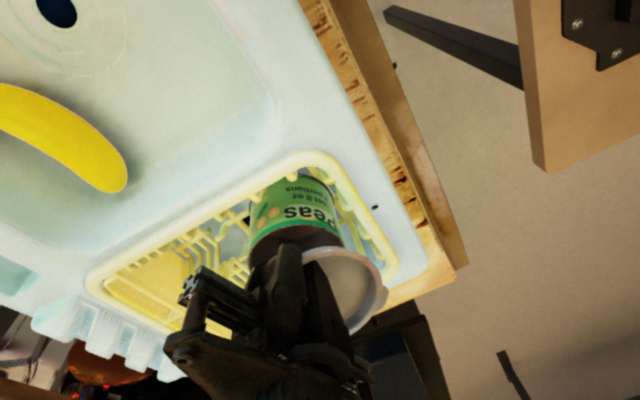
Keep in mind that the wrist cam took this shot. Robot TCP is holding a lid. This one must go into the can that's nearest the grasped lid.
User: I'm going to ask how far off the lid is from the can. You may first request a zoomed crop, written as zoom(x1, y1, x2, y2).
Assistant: zoom(160, 130, 430, 400)
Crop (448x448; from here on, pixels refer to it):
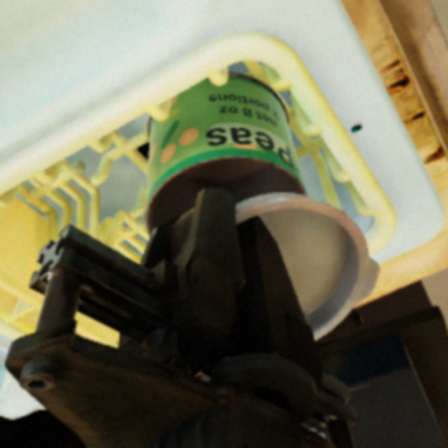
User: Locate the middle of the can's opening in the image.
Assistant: (228, 217)
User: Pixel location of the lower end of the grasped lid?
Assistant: (269, 264)
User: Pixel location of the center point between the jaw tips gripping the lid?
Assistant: (215, 224)
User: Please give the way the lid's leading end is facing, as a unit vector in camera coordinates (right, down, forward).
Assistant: [-0.25, -0.40, 0.88]
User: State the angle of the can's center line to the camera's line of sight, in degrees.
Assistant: 49°
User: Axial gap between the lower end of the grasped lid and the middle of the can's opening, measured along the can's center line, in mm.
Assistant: 26.6 mm
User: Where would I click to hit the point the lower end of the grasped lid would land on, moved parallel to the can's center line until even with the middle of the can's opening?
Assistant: (259, 207)
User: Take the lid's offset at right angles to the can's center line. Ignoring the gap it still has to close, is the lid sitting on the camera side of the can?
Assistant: Yes
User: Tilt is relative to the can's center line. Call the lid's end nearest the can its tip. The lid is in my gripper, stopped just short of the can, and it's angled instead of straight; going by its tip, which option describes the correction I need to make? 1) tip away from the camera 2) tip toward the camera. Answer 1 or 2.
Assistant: 2
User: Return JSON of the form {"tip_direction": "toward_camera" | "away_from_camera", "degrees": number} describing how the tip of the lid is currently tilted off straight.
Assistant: {"tip_direction": "away_from_camera", "degrees": 12}
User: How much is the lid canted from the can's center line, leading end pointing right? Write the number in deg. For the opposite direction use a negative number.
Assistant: -8
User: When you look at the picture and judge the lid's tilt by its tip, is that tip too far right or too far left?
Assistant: The tip is too far left.
